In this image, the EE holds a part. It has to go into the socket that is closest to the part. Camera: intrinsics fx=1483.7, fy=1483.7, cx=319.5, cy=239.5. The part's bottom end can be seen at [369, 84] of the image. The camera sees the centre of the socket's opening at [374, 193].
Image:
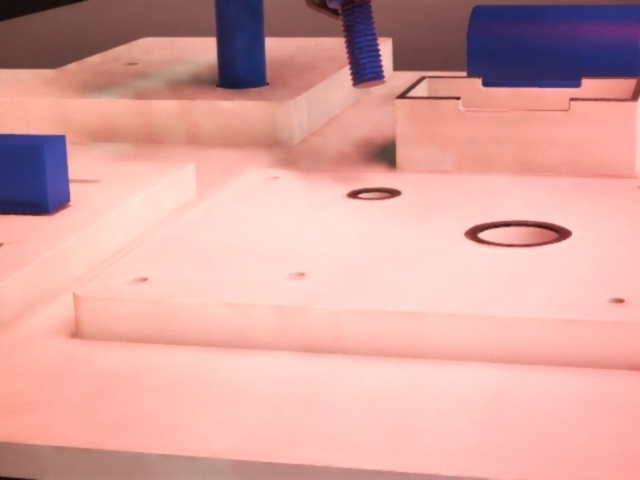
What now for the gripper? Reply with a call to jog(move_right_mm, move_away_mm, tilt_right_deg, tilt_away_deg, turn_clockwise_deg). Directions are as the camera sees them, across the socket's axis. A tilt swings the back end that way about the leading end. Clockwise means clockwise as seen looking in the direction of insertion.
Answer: jog(0.5, -2.4, 9, -19, 0)

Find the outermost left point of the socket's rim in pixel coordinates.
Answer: [355, 194]

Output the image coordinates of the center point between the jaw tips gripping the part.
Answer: [341, 4]

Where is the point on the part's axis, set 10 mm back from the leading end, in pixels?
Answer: [361, 42]

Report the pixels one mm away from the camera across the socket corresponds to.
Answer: 1.0

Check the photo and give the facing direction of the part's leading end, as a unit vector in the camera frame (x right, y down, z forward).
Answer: [0.17, 0.98, -0.08]

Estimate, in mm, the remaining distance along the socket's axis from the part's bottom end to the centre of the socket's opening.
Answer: 25.4 mm

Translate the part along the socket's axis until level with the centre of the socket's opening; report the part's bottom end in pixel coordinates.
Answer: [371, 191]

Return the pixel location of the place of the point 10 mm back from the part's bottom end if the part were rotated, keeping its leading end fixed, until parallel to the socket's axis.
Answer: [368, 41]
